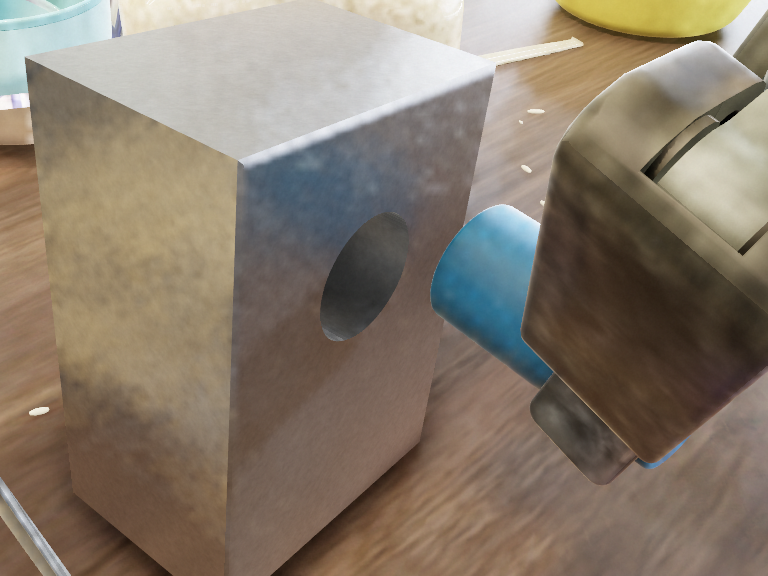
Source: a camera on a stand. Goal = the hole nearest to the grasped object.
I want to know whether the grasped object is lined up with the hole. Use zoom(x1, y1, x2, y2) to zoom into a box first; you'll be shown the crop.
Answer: zoom(290, 120, 620, 450)
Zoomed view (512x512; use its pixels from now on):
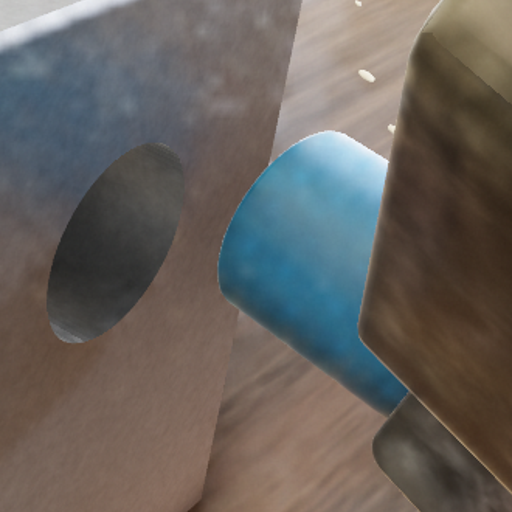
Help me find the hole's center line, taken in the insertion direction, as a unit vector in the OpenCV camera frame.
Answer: [-0.79, -0.42, 0.45]
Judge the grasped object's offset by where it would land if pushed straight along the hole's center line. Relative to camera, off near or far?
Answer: Far
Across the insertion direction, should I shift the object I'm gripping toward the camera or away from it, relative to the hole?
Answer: I should shift it toward the camera.
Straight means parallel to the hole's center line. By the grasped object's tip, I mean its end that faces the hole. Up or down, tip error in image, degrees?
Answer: Up 8°
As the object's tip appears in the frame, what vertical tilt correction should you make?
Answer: Tip tilted down
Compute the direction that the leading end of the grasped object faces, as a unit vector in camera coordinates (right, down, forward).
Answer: [-0.68, -0.52, 0.52]
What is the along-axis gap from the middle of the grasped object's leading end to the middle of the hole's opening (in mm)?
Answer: 15.1 mm
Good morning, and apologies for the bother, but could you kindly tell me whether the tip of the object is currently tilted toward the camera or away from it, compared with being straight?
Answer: Away
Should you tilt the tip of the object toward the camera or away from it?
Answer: toward
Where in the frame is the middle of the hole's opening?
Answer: (118, 245)
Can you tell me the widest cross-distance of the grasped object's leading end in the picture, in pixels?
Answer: 203 px
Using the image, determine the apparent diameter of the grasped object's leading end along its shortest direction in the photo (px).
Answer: 93 px
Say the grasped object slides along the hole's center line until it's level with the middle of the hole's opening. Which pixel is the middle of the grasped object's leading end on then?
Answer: (204, 179)
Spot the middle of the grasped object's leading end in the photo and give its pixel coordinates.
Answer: (285, 218)
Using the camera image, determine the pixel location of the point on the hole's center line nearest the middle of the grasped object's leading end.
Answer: (202, 288)
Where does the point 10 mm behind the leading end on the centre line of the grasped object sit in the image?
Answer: (335, 252)
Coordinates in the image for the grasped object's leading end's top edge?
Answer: (342, 133)
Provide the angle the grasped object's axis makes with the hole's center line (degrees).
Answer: 10 degrees
